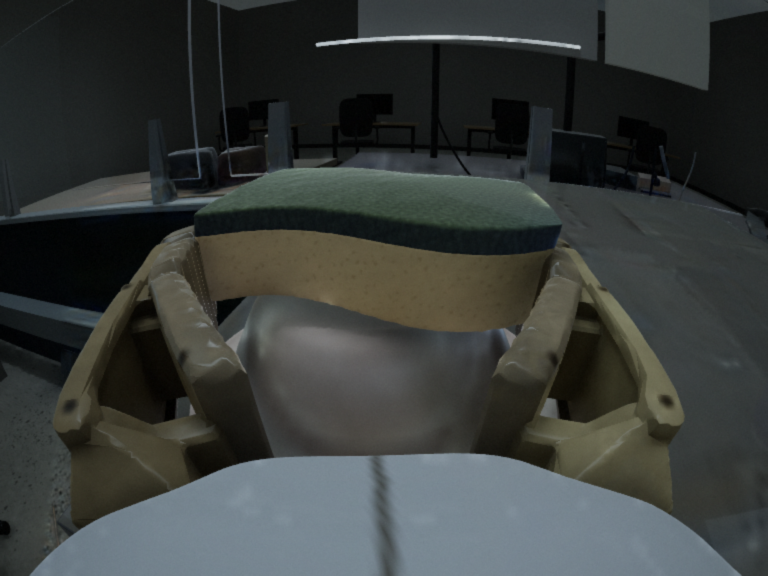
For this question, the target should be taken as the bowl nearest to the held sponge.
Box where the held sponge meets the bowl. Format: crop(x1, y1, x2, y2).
crop(130, 40, 550, 460)
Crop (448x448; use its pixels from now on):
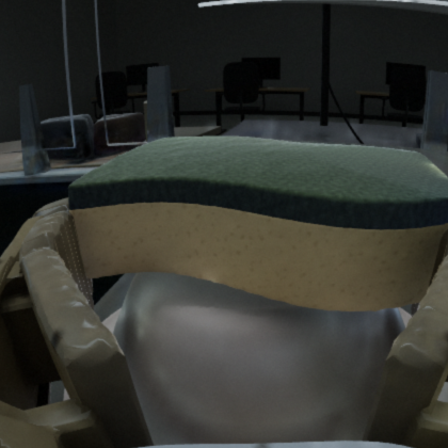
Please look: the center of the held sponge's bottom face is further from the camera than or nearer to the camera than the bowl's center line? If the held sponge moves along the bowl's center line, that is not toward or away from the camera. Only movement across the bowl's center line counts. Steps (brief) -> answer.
Lower end at (258, 244), bowl at (257, 257)
Gap along the axis ≈ 2.1 mm
Pushed straight on, it lands at (258, 250)
Its miss has a component of 7.0 px further from the camera
Scale that way ≈ 1.26 px/mm
Offset = 7.0 / 1.26 = 5.6 mm
=> Further
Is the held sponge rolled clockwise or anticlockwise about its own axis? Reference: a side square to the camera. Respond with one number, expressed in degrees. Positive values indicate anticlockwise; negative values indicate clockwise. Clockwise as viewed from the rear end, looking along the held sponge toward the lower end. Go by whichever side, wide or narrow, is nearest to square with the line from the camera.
-15
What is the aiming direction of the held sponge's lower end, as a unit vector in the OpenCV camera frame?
[-0.01, 0.90, 0.44]
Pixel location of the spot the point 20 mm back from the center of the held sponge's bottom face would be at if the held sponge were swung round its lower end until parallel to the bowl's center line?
(257, 187)
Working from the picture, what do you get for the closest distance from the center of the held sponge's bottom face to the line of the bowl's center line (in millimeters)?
5.6
